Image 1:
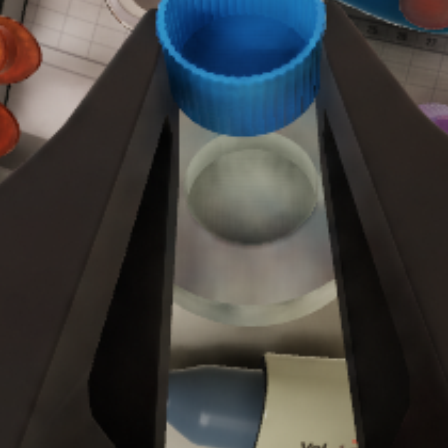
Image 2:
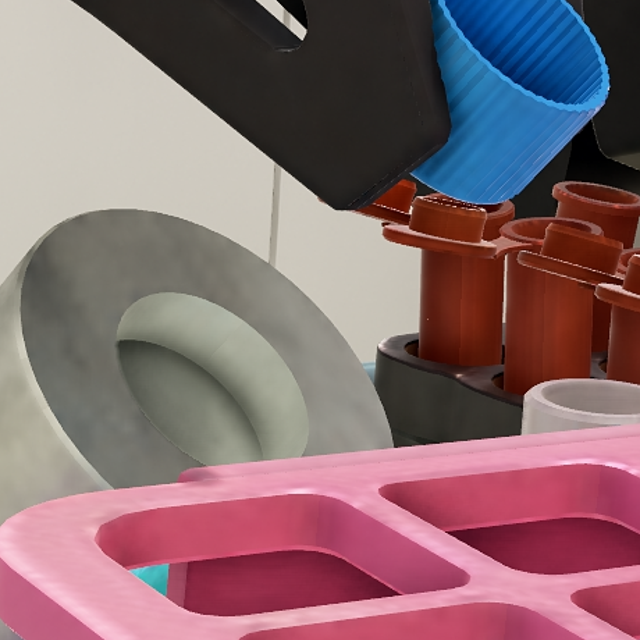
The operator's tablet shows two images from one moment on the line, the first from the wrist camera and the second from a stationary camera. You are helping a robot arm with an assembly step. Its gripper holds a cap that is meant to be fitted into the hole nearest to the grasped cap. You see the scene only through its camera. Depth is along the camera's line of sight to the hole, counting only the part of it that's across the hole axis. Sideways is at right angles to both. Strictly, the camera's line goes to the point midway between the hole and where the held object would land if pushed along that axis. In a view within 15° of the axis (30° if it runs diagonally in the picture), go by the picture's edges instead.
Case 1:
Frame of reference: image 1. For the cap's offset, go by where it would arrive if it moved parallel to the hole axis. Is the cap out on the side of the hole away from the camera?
No
